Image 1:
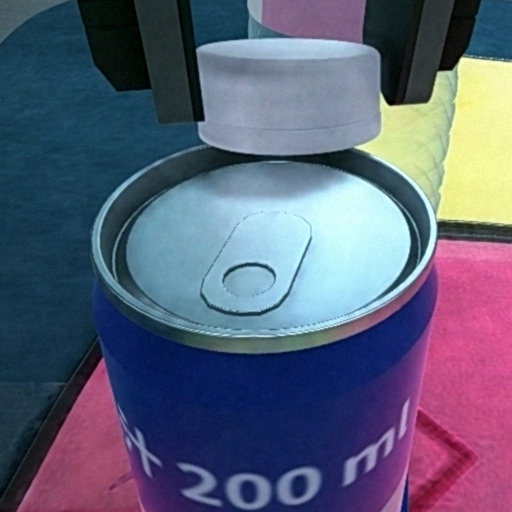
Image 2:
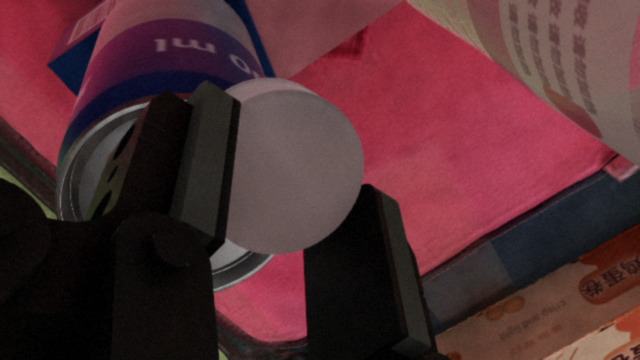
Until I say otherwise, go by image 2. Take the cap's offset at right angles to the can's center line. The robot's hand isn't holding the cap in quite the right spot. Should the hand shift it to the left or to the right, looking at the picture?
It should shift it to the left.
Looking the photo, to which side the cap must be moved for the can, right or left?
Left
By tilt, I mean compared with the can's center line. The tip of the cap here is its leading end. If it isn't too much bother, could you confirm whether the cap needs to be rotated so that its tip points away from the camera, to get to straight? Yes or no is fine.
No
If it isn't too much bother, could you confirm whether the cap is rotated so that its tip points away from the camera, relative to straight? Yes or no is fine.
Yes
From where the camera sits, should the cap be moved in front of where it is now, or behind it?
behind
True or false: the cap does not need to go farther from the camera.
False
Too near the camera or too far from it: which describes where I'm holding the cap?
Too near the camera.
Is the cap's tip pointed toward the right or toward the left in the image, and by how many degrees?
Toward the left, 9°
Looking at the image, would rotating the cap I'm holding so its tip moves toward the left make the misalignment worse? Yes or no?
Yes
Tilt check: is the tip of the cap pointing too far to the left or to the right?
left
